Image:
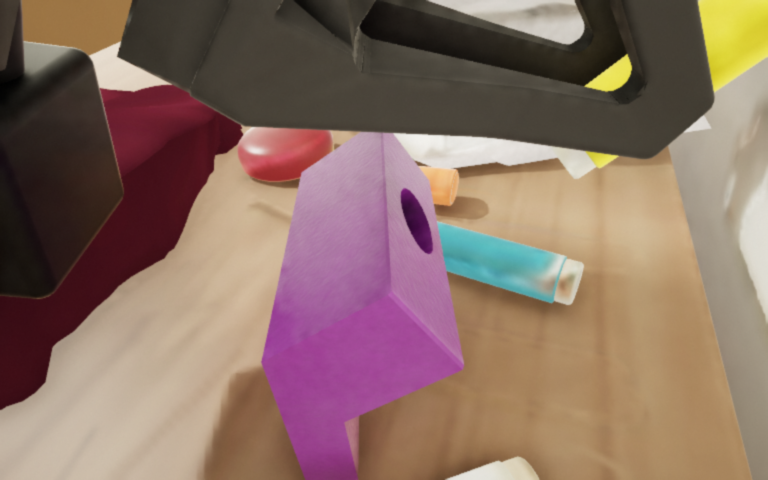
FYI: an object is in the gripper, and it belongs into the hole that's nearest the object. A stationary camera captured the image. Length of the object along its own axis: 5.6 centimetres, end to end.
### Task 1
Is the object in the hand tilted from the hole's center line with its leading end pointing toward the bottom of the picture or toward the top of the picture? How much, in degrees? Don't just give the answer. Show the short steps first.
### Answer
Leading end at (553,153)
30 mm back along its center line: (692,54)
If it were straight, that would be at (698,71)
The difference has a component of 17.1 px toward the top of the picture
At about 5.25 px/mm, that's 17.1 / 5.25 = 3.3 mm
Its back end leans asin(3.3 / 30) = 6° that way, so its leading end points toward the bottom of the picture
Answer: down, 6°
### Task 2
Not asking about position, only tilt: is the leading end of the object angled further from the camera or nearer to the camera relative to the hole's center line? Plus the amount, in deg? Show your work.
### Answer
If it were straight, the object would be seen about 91° from end-on
It's seen about 86° from end-on
Its back end leans 91 - 86 = 5° nearer to the camera, so its leading end points further from the camera
Answer: further, 5°
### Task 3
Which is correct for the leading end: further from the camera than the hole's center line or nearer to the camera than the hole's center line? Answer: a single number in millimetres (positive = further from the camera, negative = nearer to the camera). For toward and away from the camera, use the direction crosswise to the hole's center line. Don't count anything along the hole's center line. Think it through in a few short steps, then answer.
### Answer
Leading end at (553,153), hole at (416,219)
Gap along the axis ≈ 32.9 mm
Pushed straight in, it lands at (423,228)
Its miss has a component of 1.9 px further from the camera
Scale that way ≈ 1.12 px/mm
Offset = 1.9 / 1.12 = 1.7 mm
Answer: +1.7
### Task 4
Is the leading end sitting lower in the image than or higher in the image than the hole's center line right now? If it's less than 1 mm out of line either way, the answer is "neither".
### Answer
lower
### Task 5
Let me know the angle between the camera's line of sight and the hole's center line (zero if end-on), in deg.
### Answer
75°
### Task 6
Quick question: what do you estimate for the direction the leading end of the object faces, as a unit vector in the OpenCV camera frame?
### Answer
[-0.73, 0.55, 0.41]
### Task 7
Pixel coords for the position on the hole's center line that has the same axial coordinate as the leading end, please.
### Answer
(547,142)
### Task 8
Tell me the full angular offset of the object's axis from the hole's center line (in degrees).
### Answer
8°
